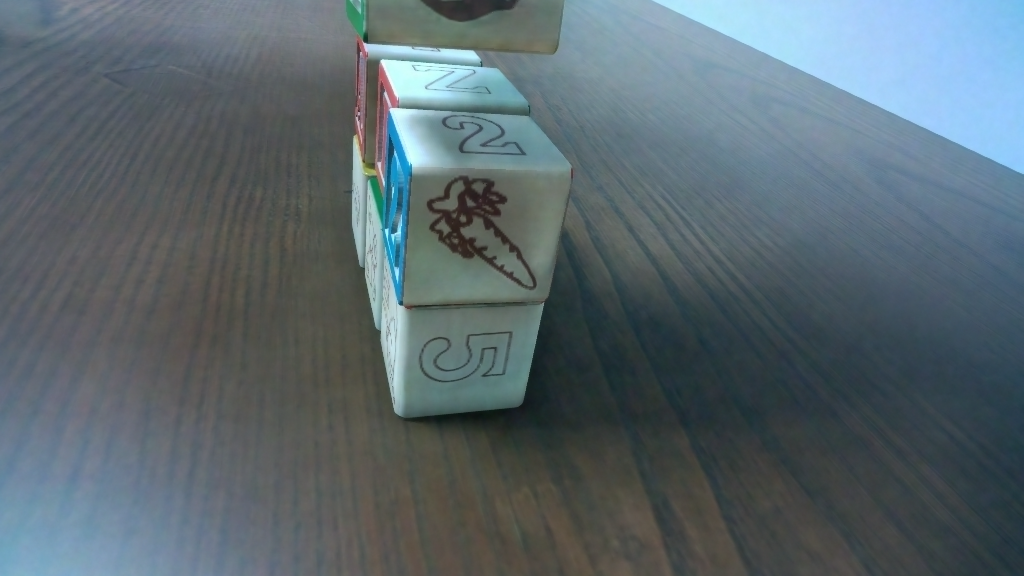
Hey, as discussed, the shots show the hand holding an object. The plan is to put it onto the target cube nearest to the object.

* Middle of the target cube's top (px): (476, 134)
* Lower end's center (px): (444, 36)
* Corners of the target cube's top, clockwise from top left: (387, 104), (529, 113), (576, 168), (407, 162)
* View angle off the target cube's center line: 70°
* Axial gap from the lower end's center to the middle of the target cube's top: 17 mm
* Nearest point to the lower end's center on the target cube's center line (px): (488, 40)
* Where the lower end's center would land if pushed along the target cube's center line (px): (436, 132)
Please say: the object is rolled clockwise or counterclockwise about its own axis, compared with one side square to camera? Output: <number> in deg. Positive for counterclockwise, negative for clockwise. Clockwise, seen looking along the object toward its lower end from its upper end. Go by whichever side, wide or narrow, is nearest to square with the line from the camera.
+13
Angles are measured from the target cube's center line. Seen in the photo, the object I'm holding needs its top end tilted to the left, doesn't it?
No
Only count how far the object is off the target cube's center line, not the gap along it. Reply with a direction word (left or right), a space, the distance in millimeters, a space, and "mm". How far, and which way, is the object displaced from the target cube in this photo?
left 8 mm
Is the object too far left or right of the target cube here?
left
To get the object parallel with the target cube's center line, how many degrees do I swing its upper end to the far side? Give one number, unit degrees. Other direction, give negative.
-4
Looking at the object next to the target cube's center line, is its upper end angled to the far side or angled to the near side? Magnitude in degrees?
Far side, 4°
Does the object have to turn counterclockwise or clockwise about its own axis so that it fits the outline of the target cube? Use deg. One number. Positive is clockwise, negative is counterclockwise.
+1
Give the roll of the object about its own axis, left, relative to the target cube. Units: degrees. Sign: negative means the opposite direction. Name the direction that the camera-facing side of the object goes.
-1
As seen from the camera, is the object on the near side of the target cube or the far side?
near
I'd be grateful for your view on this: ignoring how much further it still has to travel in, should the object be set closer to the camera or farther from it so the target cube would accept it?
farther
